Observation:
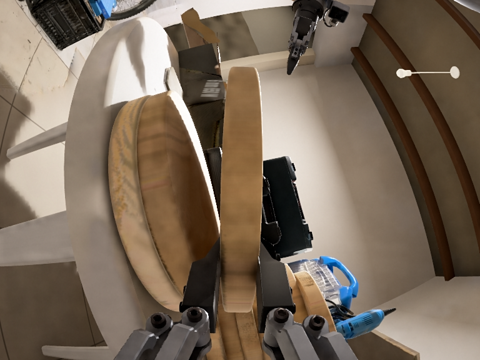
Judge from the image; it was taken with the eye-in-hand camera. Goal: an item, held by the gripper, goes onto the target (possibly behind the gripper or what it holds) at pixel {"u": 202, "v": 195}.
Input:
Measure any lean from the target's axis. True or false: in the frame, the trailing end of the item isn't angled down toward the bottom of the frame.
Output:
False

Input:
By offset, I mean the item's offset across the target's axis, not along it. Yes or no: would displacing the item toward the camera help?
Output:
No
